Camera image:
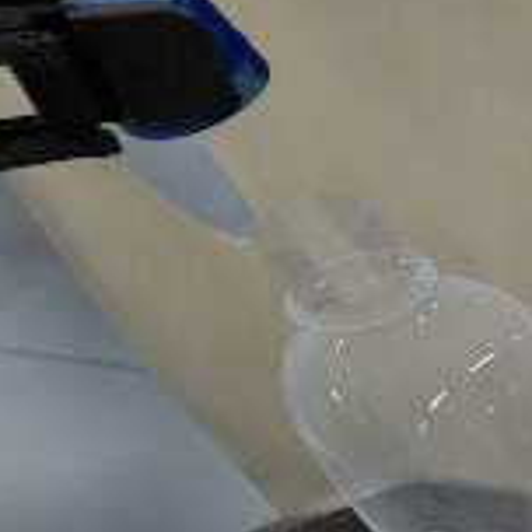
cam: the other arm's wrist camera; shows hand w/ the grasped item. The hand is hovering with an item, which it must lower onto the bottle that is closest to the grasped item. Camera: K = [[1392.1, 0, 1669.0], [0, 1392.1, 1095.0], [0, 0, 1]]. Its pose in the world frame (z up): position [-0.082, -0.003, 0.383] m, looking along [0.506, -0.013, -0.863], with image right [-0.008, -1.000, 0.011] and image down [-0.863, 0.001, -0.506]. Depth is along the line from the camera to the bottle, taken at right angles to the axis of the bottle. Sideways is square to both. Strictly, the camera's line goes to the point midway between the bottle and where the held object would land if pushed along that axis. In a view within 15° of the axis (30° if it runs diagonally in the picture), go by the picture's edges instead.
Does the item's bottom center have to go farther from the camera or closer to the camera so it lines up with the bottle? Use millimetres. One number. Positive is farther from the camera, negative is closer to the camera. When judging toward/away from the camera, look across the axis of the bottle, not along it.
-6.5

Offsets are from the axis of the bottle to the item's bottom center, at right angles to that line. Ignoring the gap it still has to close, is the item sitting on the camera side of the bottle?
No

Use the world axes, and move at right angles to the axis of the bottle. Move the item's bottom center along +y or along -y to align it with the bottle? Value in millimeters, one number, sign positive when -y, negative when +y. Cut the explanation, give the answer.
5.8

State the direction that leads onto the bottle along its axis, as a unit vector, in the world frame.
[0.00, 0.00, -1.00]

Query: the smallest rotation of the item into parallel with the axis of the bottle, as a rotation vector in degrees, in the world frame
[6, 5, 0]

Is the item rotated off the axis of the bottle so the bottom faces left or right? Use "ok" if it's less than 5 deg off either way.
right

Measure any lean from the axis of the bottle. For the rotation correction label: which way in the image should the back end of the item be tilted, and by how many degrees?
Right, 7.4°

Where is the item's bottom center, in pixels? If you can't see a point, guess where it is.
(197, 97)

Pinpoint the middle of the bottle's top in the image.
(307, 219)

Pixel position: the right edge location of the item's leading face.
(268, 62)

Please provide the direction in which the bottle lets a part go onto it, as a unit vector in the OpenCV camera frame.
[-0.01, 0.51, 0.86]

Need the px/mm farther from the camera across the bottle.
2.3

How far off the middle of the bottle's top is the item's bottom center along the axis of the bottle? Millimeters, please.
23.1 mm

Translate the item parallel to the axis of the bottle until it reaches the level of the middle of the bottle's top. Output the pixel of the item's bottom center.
(288, 211)
